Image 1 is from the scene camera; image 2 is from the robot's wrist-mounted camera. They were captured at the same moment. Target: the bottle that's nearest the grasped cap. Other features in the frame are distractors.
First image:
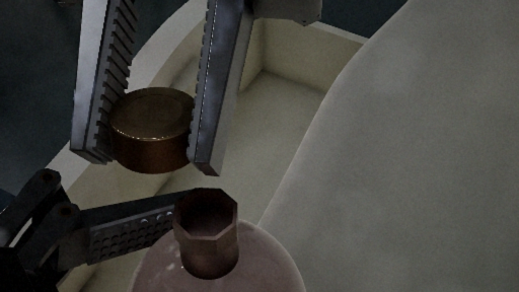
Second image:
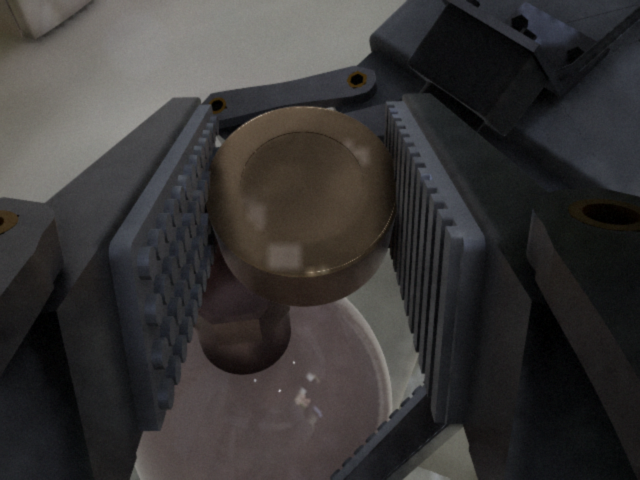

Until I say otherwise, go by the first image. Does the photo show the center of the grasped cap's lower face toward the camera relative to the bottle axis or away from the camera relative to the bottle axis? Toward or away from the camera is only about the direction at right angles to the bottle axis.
away
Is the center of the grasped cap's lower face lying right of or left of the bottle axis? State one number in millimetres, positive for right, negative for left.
-12.7
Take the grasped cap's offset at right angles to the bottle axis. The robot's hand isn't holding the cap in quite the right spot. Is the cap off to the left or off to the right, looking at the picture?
It's off to the left.
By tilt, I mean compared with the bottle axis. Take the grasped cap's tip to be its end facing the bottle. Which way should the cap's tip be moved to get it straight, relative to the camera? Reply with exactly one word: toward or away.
away
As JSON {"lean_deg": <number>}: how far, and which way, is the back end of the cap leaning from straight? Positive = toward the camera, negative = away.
{"lean_deg": -10}
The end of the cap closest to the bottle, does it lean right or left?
It leans left.
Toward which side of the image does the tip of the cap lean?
Left
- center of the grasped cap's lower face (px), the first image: [157, 146]
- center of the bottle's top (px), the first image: [204, 213]
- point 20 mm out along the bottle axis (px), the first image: [200, 176]
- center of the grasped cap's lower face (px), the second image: [304, 226]
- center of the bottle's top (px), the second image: [232, 274]
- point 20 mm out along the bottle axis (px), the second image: [219, 216]
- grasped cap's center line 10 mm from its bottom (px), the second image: [302, 198]
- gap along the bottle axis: 25.4 mm
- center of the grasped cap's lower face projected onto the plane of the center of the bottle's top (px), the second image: [308, 299]
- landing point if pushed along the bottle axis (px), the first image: [165, 193]
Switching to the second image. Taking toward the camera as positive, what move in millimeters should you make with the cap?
-8.6 mm
